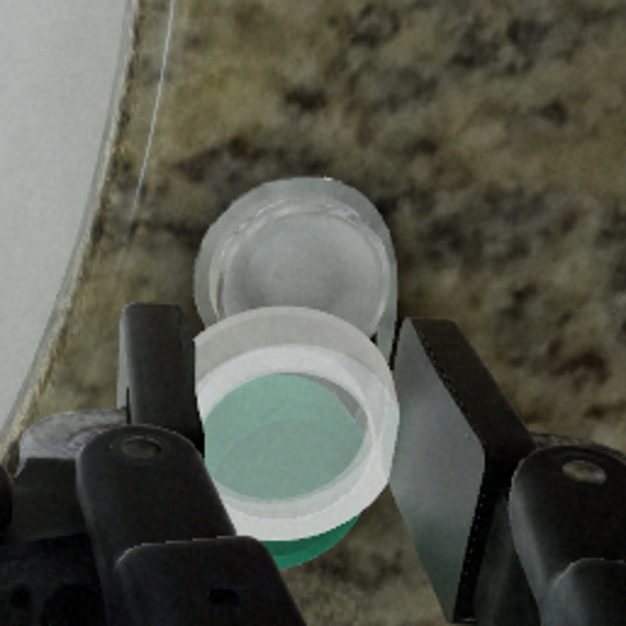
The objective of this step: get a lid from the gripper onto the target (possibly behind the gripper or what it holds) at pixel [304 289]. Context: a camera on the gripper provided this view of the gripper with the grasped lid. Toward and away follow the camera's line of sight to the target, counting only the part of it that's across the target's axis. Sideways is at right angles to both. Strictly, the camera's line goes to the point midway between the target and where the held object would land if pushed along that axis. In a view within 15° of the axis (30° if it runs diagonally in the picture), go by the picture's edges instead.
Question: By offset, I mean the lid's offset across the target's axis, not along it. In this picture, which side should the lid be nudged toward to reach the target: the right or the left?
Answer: It should be nudged toward the right.
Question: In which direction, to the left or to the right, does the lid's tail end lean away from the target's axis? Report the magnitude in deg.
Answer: left, 7.3 degrees
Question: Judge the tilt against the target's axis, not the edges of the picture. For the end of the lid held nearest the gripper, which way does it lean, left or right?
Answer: left
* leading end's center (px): [274, 411]
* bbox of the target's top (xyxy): [216, 203, 391, 371]
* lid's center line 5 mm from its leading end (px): [280, 431]
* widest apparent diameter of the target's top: 180 px
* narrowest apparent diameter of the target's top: 160 px
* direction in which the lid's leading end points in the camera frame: [0.01, -0.46, 0.89]
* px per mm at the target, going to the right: 6.7
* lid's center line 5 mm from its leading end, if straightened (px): [283, 428]
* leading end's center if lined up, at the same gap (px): [359, 366]
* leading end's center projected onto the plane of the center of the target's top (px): [231, 329]
